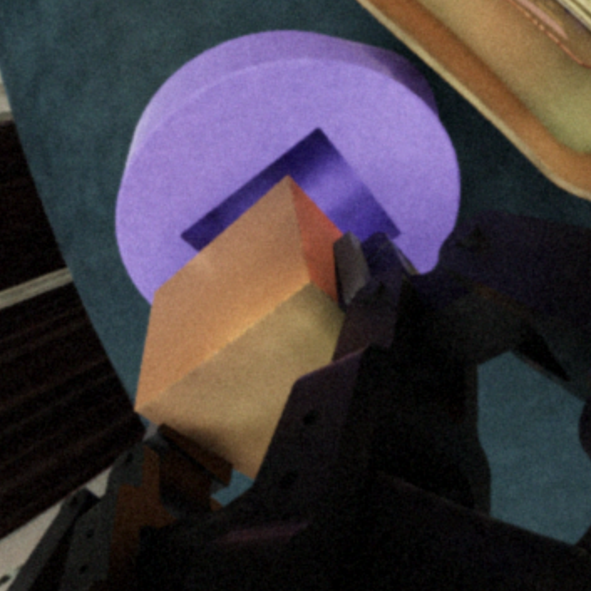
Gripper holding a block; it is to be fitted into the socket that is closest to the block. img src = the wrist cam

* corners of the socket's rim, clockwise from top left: (177, 235), (318, 126), (404, 231), (278, 316)
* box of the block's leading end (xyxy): [152, 174, 392, 377]
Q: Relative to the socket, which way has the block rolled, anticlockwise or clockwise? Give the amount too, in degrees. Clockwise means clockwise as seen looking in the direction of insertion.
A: 3° anticlockwise
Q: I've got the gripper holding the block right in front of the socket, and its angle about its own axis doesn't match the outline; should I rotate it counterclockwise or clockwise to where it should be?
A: Rotate it 3° clockwise.
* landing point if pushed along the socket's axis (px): (266, 242)
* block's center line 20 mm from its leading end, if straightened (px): (286, 338)
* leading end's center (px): (275, 288)
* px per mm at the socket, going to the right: 3.0
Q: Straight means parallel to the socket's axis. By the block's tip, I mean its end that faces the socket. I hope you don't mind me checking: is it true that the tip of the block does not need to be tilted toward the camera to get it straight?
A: No
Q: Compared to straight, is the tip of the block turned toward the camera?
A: No
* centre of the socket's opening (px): (296, 234)
